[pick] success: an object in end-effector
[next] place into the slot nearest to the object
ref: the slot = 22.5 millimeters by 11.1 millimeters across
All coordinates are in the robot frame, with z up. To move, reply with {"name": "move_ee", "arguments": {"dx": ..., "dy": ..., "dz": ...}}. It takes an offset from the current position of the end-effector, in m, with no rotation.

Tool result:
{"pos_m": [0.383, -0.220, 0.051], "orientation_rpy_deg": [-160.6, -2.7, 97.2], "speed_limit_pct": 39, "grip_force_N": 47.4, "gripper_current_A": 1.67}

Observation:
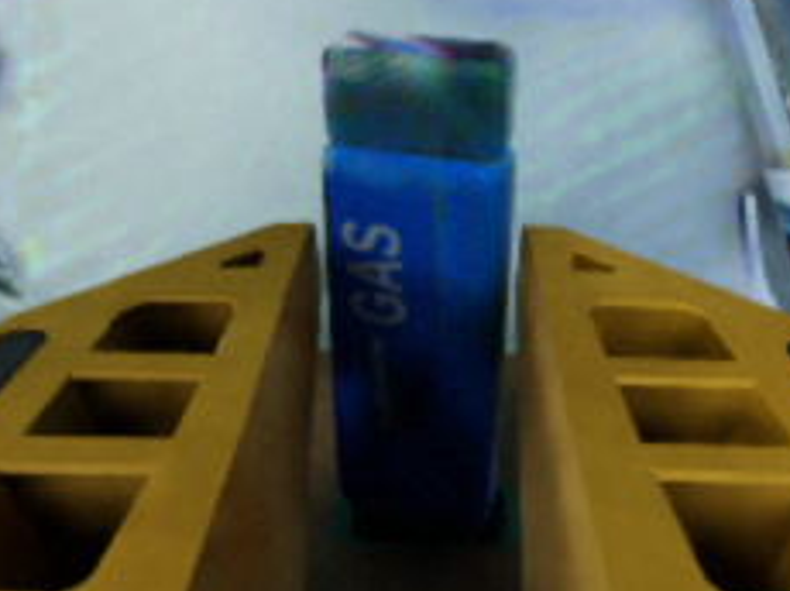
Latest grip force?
47.4 N
